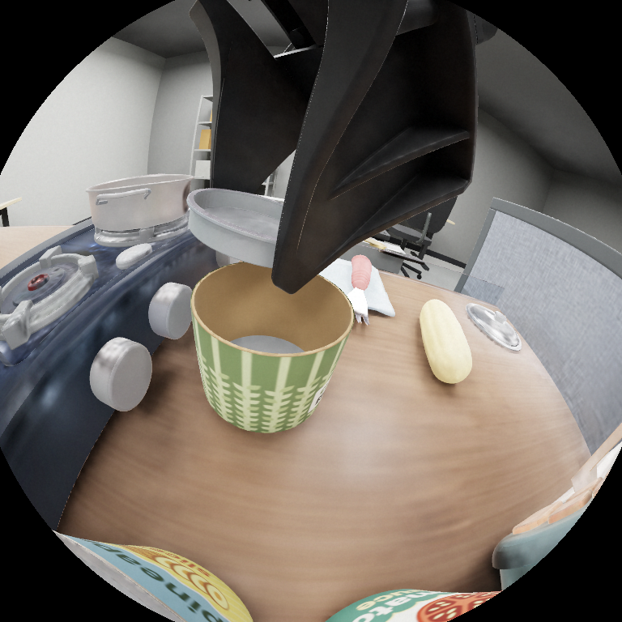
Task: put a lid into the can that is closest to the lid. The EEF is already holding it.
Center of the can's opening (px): (274, 295)
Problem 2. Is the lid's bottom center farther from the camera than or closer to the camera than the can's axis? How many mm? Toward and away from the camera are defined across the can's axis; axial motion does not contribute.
Farther, 21.8 mm
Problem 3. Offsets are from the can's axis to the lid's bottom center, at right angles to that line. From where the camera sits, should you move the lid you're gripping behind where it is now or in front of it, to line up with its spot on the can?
In front
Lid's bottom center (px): (255, 234)
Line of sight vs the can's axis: 58°
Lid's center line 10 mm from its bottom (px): (263, 212)
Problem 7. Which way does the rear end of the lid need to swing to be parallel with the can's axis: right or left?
Left
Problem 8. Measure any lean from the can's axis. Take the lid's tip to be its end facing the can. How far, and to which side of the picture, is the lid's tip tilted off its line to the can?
11° to the left
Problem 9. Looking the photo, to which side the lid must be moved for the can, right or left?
Right
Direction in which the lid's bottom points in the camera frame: [-0.39, 0.76, 0.52]
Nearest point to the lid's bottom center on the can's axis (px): (280, 256)
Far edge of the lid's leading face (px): (261, 217)
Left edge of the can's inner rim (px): (197, 287)
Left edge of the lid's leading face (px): (192, 216)
